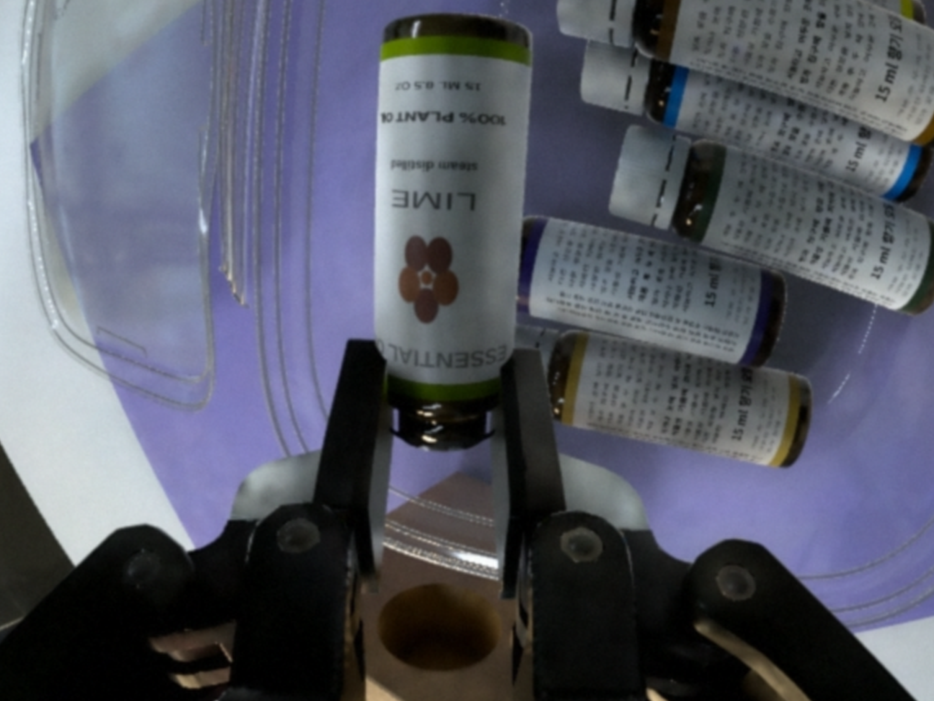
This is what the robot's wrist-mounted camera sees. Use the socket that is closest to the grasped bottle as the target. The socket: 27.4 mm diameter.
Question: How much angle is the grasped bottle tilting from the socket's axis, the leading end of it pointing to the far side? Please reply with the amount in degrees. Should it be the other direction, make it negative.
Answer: -2

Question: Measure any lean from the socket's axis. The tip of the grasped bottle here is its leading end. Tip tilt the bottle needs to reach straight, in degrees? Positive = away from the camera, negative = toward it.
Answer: +2°

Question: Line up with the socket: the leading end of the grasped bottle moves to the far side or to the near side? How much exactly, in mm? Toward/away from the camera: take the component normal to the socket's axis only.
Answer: near side, 2.3 mm

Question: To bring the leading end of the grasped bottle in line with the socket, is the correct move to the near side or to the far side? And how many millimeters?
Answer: near side, 2.3 mm

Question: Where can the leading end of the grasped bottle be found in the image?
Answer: x=441, y=431

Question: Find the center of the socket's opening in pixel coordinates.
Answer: x=439, y=624

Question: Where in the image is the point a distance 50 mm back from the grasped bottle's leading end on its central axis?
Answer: x=451, y=146

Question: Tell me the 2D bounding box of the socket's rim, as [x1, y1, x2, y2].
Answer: [377, 583, 501, 671]

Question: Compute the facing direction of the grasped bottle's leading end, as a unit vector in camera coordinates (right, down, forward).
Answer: [-0.05, 0.91, 0.40]

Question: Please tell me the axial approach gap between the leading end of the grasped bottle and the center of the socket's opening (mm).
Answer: 46.9 mm

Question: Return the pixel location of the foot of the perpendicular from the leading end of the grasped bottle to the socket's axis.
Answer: x=444, y=437

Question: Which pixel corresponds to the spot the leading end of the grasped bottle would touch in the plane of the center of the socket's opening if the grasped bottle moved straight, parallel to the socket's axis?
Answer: x=437, y=617
